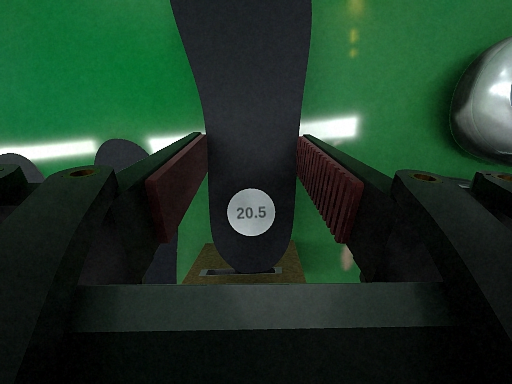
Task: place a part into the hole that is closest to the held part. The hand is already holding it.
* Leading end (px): [254, 270]
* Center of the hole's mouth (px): [240, 271]
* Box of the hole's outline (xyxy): [205, 267, 275, 275]
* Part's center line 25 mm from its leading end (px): [252, 234]
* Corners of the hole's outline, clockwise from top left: [207, 269], [274, 267], [275, 272], [205, 275]
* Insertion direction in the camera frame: [0.07, 0.97, 0.23]
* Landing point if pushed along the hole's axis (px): [256, 286]
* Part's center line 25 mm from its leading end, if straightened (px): [252, 236]
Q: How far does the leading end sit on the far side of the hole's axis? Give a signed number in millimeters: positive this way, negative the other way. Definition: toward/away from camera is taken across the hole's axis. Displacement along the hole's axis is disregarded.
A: -18.7
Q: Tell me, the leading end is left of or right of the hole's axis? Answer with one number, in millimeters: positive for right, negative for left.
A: 10.1
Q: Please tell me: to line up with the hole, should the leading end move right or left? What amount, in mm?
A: 10.1 mm left
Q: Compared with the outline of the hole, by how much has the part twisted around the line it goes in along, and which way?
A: Anticlockwise, 4°.
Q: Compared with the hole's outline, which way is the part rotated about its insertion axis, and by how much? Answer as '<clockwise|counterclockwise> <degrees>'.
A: counterclockwise 4
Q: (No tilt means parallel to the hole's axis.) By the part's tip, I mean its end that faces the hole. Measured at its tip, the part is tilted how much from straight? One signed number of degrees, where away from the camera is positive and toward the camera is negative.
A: -5°
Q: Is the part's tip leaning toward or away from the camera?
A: It's leaning toward the camera.
